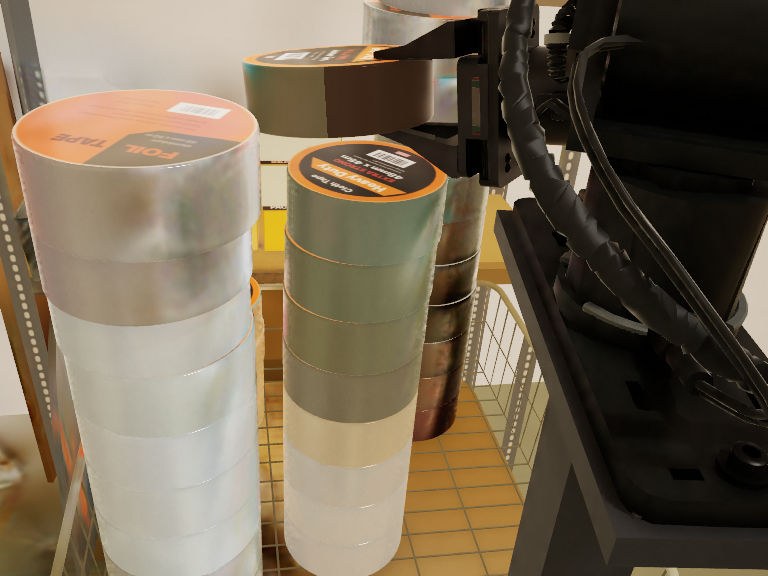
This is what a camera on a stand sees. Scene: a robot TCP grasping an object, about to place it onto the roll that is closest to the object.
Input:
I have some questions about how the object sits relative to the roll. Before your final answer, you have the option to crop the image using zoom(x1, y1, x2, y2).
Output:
zoom(0, 0, 430, 430)
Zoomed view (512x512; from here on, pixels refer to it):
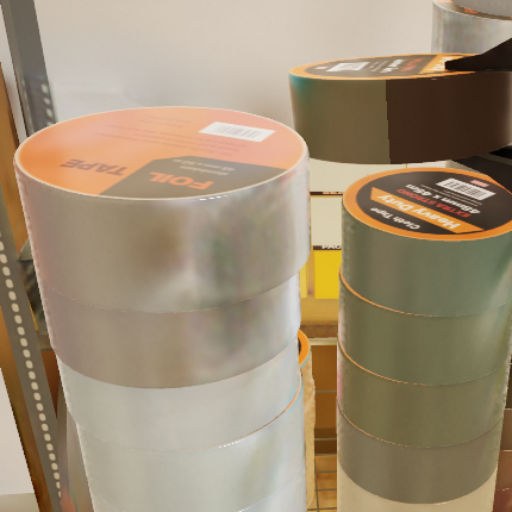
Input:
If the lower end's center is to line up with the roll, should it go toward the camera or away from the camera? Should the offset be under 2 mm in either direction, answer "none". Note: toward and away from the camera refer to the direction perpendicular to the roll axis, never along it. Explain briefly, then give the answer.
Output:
Lower end at (406, 141), roll at (437, 200)
Gap along the axis ≈ 43.5 mm
Pushed straight on, it lands at (404, 208)
Its miss has a component of 10.2 px toward the camera
Scale that way ≈ 0.6 px/mm
Offset = 10.2 / 0.6 = 17.0 mm
Answer: away
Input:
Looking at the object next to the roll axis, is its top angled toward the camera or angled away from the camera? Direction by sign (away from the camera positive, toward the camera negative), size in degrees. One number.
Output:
+8
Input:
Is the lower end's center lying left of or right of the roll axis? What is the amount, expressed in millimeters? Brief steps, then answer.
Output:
Lower end at (406, 141), roll at (437, 200)
Gap along the axis ≈ 43.5 mm
Pushed straight on, it lands at (404, 208)
Its miss has a component of 33.4 px left
Scale that way ≈ 1.55 px/mm
Offset = 33.4 / 1.55 = 21.5 mm
Answer: left, 21.5 mm
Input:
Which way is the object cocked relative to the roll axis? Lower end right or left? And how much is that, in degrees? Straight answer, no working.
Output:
right, 6°
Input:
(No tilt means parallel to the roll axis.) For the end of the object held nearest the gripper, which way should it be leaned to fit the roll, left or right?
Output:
right
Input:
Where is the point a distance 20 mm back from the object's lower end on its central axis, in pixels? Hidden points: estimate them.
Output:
(404, 108)
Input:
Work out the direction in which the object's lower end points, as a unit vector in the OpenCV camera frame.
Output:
[0.04, 0.91, 0.40]
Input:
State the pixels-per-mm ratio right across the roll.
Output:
1.5
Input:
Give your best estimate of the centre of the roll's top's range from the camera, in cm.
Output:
57.4 cm
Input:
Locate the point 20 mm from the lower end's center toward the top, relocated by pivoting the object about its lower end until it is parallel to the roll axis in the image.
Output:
(407, 109)
